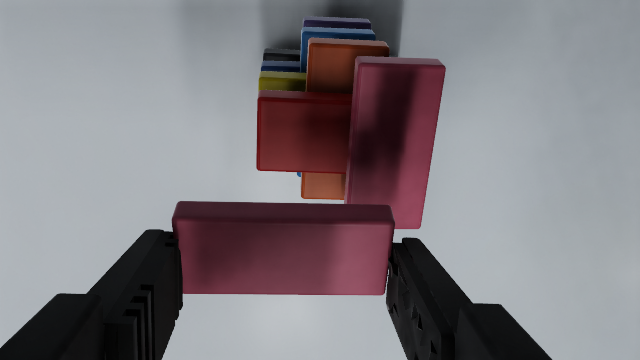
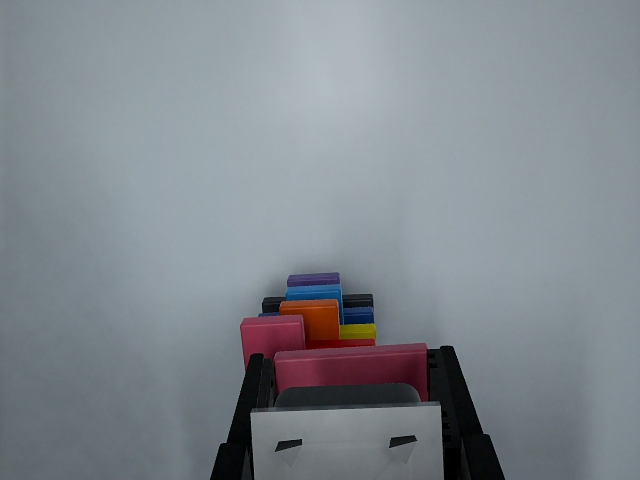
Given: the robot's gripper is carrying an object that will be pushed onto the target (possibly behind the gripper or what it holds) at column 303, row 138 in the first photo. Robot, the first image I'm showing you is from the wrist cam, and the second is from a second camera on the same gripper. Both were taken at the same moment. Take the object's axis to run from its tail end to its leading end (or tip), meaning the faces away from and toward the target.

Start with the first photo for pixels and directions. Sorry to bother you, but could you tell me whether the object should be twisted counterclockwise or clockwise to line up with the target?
Clockwise
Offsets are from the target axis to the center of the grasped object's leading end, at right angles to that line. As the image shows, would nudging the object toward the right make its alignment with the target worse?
No
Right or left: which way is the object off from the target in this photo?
It's off to the left.
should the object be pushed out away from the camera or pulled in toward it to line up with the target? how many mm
pulled in toward the camera, 11.2 mm
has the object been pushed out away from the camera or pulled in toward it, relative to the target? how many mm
pushed out away from the camera, 11.2 mm
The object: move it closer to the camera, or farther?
Closer
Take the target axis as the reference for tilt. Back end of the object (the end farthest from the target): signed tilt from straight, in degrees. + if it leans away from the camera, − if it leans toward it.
3.6°
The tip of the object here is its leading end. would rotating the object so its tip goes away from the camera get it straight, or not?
yes
